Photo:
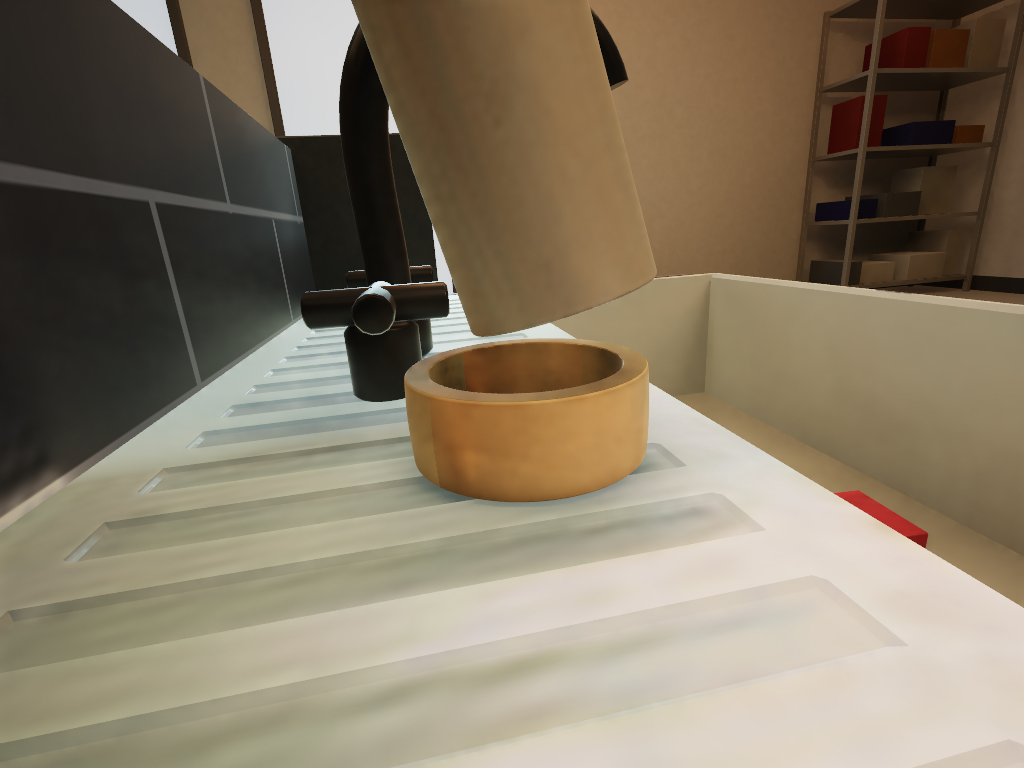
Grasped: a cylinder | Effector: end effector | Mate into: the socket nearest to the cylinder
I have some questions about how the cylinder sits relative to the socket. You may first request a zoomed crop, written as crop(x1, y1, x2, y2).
crop(310, 0, 930, 620)
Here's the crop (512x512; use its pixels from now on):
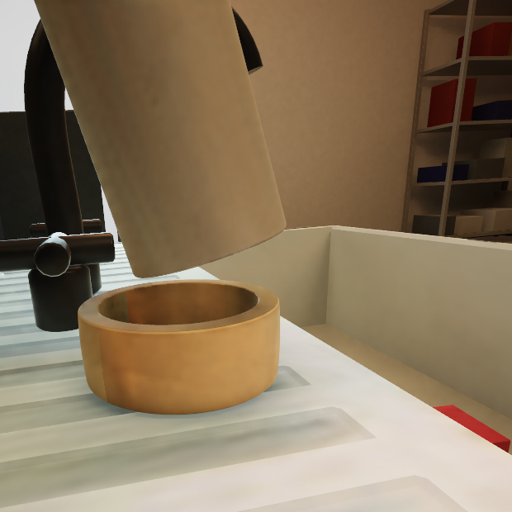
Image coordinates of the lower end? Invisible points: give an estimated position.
[208, 251]
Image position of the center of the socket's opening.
[177, 299]
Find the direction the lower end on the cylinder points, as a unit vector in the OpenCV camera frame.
[0.32, 0.91, 0.25]
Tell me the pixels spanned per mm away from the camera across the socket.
1.2
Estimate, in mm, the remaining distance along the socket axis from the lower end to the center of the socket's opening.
10.2 mm
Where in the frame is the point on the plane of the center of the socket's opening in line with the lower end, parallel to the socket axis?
[209, 303]
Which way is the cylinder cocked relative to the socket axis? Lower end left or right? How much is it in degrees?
Right, 15°
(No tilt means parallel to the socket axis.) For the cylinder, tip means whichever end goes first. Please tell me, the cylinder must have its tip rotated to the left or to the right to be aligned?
To the left.
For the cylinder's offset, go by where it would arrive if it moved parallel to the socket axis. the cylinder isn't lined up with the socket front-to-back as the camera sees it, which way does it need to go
back, away from the camera
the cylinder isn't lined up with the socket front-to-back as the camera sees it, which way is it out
forward, toward the camera
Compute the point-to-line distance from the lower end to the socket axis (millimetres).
7.7 mm
